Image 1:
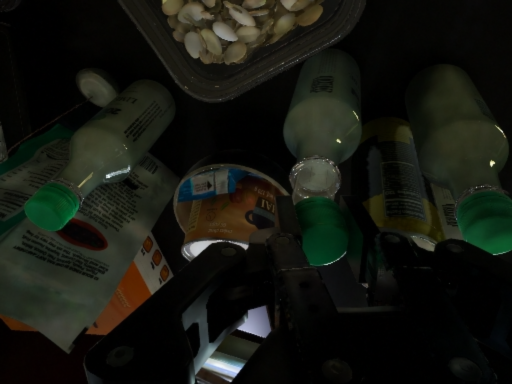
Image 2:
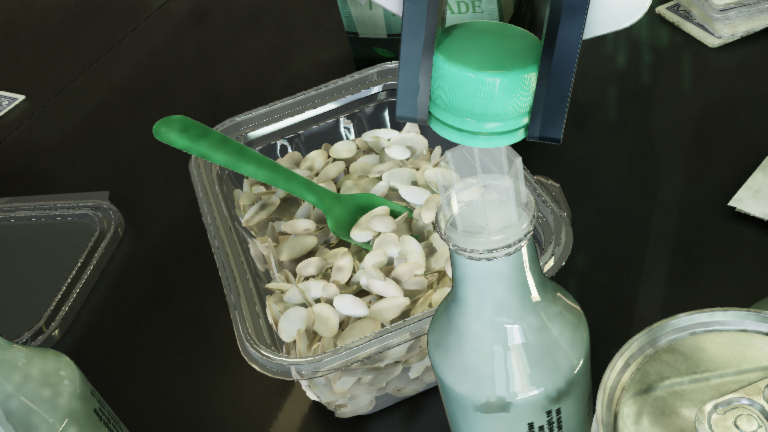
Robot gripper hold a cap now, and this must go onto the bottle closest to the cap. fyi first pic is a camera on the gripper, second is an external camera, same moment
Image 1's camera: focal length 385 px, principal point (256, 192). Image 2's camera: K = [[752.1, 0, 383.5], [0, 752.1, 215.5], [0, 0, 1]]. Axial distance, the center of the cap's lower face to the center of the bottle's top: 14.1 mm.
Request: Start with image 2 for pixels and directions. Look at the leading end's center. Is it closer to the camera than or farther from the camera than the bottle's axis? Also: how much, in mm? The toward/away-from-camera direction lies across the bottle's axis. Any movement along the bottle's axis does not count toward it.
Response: 0 mm
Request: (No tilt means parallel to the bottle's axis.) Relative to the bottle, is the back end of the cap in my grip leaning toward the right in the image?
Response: Yes
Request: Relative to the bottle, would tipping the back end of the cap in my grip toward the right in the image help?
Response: No
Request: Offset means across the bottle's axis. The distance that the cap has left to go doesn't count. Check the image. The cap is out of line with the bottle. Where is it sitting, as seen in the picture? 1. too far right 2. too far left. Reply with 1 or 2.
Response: 1
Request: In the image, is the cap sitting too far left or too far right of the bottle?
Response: Right
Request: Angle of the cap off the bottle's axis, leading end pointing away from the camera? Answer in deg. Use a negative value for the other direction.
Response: -1
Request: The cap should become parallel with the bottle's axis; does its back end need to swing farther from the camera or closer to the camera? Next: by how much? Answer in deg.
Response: Closer, 1°
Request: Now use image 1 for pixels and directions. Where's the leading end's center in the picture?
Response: (314, 218)
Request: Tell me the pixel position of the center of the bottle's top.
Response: (312, 199)
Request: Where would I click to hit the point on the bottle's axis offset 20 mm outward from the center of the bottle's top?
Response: (308, 227)
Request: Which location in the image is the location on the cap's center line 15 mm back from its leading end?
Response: (319, 240)
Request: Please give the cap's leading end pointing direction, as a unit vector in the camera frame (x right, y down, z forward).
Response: [-0.03, -0.56, 0.83]
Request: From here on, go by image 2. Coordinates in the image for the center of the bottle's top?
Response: (477, 164)
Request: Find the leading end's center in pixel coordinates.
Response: (479, 116)
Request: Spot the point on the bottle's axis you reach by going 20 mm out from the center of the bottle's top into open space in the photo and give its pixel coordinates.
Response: (466, 96)
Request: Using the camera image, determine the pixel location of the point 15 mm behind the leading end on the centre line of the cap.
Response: (486, 58)
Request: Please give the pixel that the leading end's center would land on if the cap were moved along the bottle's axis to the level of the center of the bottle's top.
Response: (486, 163)
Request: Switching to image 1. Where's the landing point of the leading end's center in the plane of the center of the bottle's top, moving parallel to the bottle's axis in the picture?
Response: (316, 199)
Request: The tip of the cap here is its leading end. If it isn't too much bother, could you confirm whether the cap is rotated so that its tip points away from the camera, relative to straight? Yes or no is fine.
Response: Yes
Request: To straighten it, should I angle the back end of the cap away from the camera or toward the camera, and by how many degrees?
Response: Away from the camera, 4 degrees
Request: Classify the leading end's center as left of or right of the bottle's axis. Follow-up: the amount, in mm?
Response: Right, 2 mm
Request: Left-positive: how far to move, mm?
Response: 2 mm
